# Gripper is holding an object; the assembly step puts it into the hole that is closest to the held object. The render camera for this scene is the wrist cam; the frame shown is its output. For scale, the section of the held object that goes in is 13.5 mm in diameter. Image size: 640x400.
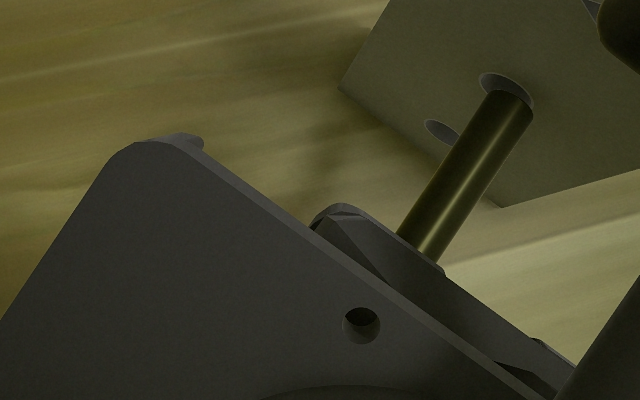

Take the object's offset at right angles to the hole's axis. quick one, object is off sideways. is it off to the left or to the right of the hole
to the right
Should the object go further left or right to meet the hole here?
left
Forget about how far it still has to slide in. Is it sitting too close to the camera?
Yes
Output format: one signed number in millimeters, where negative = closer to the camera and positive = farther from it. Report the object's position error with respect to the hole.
-8.7
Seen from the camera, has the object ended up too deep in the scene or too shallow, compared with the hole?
Too shallow
